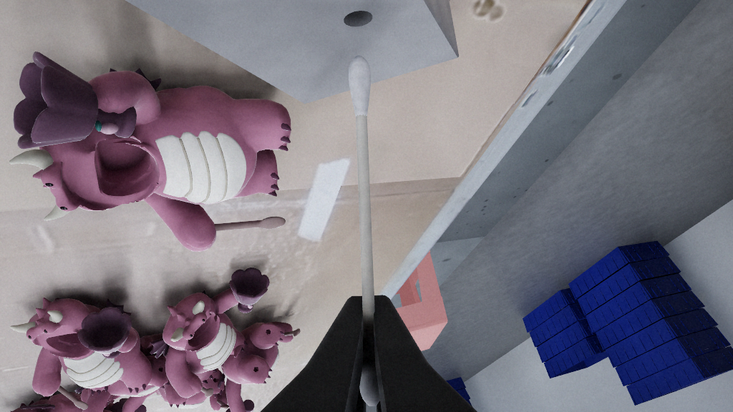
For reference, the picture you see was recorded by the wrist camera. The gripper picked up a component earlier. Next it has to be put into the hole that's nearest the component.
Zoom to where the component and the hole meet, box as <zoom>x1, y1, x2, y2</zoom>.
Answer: <zoom>220, 0, 490, 270</zoom>
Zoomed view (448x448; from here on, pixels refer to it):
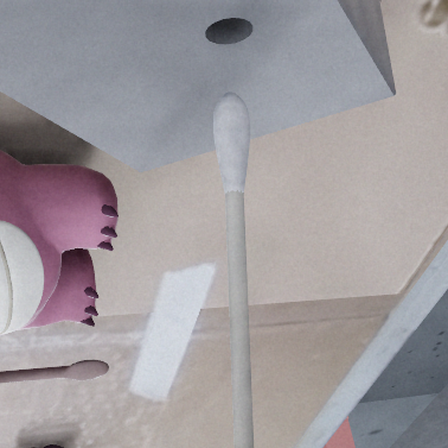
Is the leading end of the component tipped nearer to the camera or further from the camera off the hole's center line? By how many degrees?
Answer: Further, 1°
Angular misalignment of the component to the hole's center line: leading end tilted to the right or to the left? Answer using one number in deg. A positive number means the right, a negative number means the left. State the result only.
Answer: 5
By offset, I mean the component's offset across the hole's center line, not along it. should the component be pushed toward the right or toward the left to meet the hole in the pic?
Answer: toward the right
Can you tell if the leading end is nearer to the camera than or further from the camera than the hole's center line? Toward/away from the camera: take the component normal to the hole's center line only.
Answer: Further
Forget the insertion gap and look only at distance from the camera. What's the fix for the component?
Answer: Move it toward the camera.
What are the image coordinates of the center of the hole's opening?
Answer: (229, 31)
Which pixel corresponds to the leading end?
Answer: (230, 93)
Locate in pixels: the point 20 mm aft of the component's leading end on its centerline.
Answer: (236, 239)
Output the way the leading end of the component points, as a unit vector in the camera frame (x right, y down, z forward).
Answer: [-0.04, -0.98, 0.18]
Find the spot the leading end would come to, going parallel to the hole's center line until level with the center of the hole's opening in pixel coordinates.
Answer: (224, 51)
